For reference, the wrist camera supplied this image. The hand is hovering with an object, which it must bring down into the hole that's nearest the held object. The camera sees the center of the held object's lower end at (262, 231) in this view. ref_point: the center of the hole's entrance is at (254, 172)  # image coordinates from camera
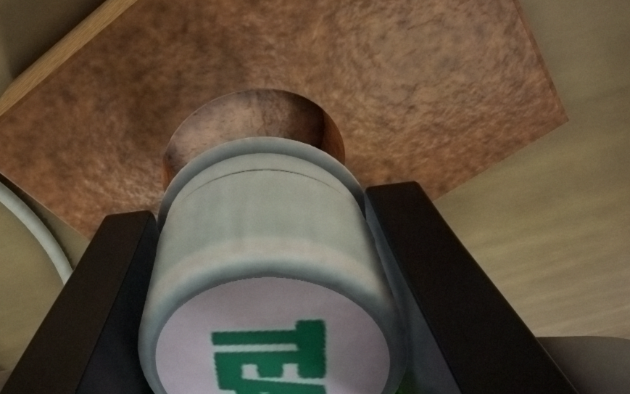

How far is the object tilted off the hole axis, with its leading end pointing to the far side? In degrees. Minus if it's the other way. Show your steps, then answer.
Leading end at (262, 231)
20 mm back along its center line: (269, 339)
If it were straight, that would be at (294, 349)
The difference has a component of 13.2 px to the near side
At about 5.43 px/mm, that's 13.2 / 5.43 = 2.4 mm
Its back end leans asin(2.4 / 20) = 7° that way, so its leading end points to the far side
=> 7
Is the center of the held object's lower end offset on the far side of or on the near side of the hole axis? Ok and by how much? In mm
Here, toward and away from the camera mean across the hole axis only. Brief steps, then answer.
Leading end at (262, 231), hole at (254, 172)
Gap along the axis ≈ 23.3 mm
Pushed straight in, it lands at (241, 150)
Its miss has a component of 24.6 px to the near side
Scale that way ≈ 4.05 px/mm
Offset = 24.6 / 4.05 = 6.1 mm
=> 6.1 mm to the near side
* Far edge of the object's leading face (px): (283, 309)
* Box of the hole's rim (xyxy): [161, 88, 344, 242]
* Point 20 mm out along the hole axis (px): (274, 241)
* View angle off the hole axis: 37°
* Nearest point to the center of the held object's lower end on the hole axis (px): (278, 256)
